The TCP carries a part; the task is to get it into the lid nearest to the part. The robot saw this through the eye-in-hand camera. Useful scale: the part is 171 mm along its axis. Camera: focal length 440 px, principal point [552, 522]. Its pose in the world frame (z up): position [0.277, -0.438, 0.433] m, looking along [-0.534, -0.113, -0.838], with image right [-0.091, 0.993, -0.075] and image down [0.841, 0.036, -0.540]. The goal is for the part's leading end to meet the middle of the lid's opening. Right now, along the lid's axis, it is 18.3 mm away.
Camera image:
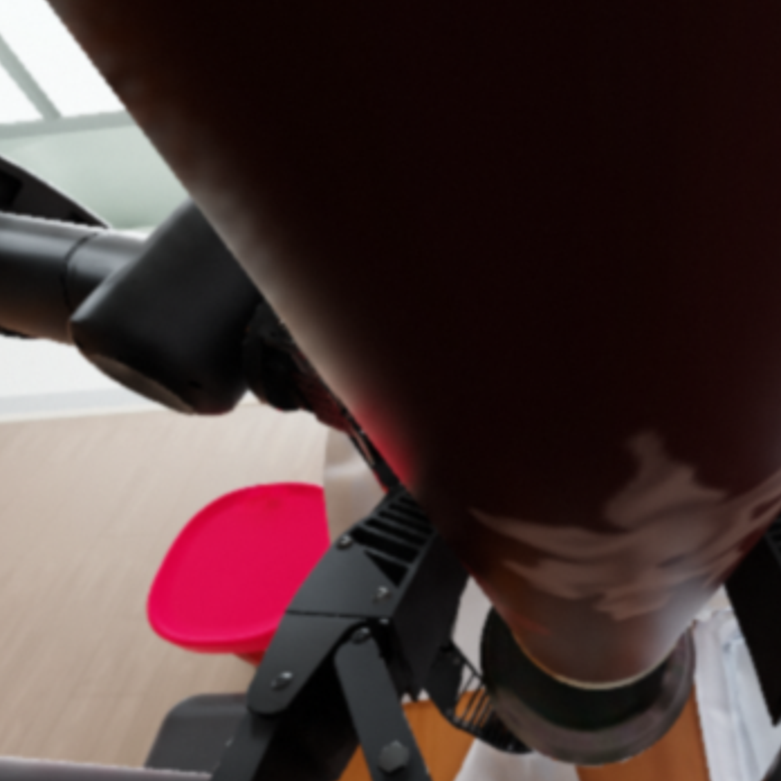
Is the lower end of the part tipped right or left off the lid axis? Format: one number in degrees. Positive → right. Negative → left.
0.2
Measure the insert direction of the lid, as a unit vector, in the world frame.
[0.00, 0.00, -1.00]
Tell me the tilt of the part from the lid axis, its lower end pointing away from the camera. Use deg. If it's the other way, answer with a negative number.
0.9
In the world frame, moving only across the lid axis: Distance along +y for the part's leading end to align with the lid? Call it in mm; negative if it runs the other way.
-3.0
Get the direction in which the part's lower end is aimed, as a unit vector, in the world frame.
[-0.02, 0.00, -1.00]
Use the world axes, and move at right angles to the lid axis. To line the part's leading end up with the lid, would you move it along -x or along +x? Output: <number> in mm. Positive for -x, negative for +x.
-8.4
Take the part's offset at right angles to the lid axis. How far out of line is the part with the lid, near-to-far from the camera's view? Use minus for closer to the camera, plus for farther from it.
+8.2 mm
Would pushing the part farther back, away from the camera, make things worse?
Yes
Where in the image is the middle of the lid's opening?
[586, 638]
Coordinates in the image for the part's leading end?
[594, 602]
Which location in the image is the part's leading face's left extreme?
[512, 602]
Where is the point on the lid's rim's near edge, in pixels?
[586, 732]
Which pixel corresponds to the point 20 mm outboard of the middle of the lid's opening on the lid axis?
[585, 621]
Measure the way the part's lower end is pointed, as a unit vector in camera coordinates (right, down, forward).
[0.08, 0.53, 0.85]
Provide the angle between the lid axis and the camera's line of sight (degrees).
18.0°
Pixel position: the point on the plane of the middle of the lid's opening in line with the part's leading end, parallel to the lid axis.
[594, 619]
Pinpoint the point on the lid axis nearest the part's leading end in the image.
[585, 623]
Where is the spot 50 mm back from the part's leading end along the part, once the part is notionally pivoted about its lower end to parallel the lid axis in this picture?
[595, 536]
